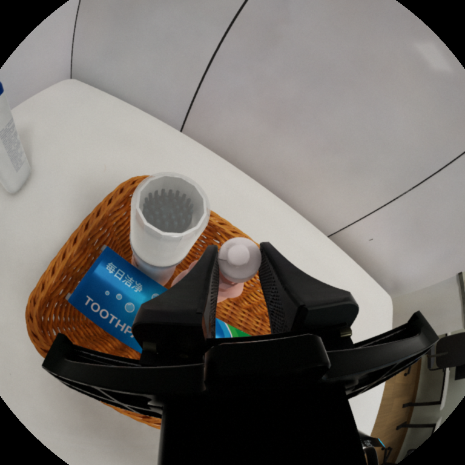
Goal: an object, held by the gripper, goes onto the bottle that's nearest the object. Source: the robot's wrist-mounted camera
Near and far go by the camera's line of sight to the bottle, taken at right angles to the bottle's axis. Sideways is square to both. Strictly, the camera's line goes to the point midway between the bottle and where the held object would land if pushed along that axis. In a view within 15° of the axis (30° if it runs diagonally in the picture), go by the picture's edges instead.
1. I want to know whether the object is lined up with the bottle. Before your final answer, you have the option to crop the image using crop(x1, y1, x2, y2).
crop(200, 220, 300, 320)
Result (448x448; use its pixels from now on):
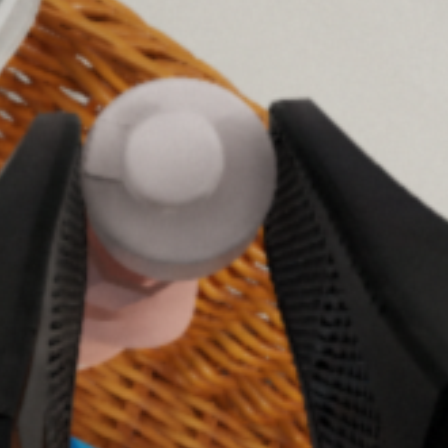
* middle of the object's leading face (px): [176, 196]
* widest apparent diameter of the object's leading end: 178 px
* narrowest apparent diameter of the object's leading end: 169 px
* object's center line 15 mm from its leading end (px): [178, 164]
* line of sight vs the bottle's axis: 29.5°
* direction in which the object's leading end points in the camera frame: [0.01, 0.42, 0.91]
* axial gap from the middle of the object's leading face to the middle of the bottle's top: 11 mm
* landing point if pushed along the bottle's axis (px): [141, 216]
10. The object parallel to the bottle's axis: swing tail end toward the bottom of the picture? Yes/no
yes
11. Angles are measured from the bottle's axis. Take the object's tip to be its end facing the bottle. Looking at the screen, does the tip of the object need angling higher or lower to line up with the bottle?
Higher
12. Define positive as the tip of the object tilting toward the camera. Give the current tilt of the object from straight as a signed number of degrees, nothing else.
-23.6
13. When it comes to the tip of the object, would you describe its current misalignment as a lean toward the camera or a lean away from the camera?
Away
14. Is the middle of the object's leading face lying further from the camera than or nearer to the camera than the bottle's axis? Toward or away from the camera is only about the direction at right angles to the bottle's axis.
further
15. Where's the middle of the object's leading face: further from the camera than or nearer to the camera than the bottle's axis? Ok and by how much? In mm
further, 2 mm
